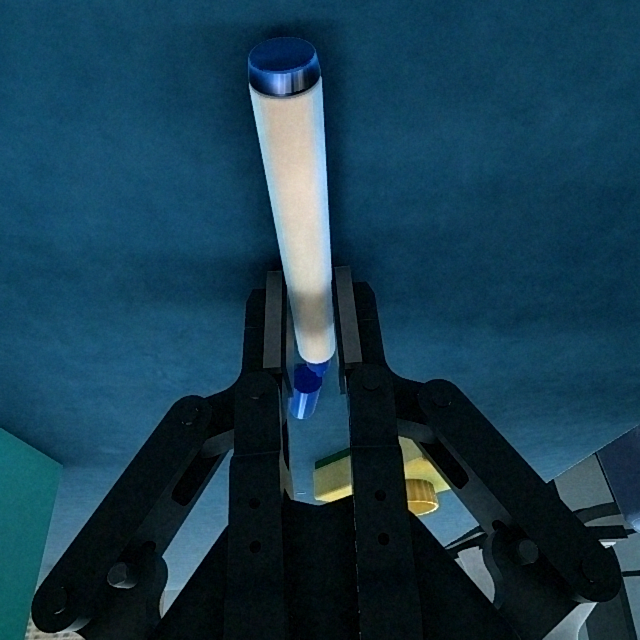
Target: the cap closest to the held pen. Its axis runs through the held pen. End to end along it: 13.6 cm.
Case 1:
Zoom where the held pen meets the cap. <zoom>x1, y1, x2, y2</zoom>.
<zoom>260, 310, 360, 410</zoom>
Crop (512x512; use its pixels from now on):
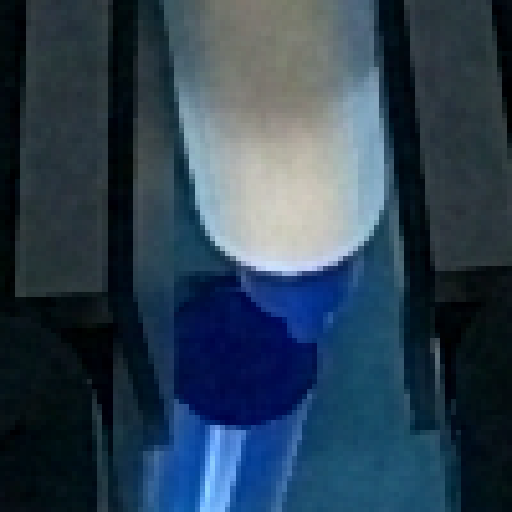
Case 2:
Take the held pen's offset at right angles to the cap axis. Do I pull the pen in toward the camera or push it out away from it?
Pull it in toward the camera, 1.0 mm.
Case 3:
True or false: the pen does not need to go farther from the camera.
True
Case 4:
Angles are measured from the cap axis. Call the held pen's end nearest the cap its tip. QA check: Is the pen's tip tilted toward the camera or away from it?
The tip is tilted 3° away from the camera.
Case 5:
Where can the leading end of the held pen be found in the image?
(306, 321)
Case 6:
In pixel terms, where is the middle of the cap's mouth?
(239, 355)
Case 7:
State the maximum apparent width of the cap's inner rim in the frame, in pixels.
149
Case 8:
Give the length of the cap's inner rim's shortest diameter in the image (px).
132
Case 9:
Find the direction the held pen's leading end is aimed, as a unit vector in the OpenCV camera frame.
[0.05, 0.55, 0.83]
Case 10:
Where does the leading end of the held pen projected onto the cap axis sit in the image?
(245, 320)
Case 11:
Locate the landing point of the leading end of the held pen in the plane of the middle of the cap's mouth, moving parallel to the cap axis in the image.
(299, 356)
